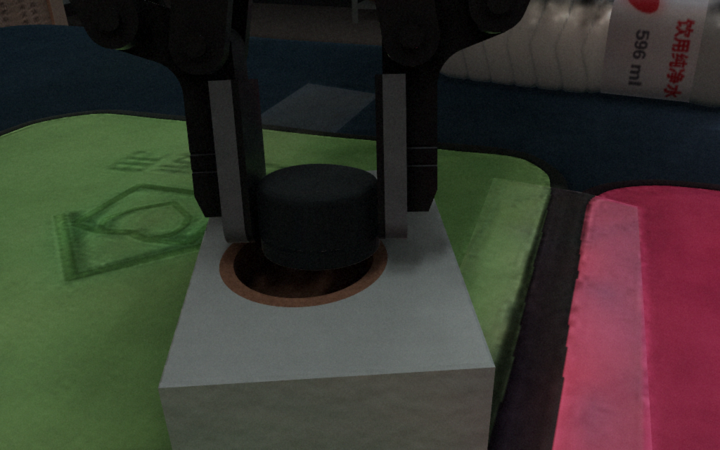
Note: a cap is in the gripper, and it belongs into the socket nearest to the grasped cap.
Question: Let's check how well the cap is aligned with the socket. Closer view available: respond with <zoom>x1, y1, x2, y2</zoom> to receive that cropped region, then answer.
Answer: <zoom>150, 80, 500, 430</zoom>
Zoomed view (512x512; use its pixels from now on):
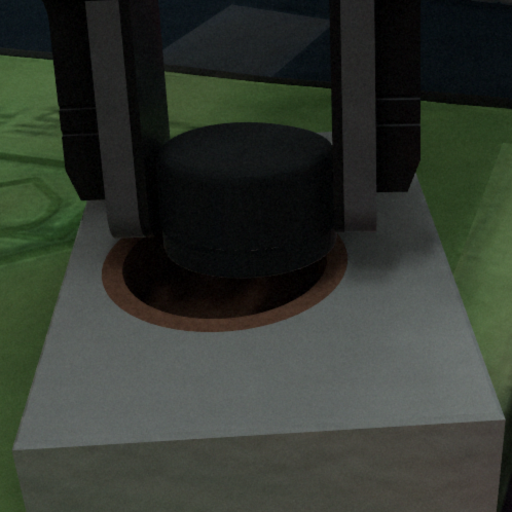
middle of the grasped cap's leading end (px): (251, 243)
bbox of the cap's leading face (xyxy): [165, 211, 337, 281]
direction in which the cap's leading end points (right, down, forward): [0.02, 0.93, 0.38]
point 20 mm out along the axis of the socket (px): (217, 155)
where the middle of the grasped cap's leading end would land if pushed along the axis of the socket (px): (252, 261)
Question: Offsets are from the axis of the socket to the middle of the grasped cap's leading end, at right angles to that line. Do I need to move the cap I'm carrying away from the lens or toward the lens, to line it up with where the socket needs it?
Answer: I need to move it away from the lens.
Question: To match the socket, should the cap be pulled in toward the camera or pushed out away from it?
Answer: Pushed out
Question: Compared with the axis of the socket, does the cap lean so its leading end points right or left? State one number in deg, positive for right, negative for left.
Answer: -1
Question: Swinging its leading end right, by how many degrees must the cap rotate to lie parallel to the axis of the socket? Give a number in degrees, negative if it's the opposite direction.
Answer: +1
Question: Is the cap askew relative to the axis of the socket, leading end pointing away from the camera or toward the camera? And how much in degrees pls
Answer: 7° toward
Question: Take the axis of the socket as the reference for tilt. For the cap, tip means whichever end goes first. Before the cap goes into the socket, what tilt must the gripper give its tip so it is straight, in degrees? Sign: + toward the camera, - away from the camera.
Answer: -7°
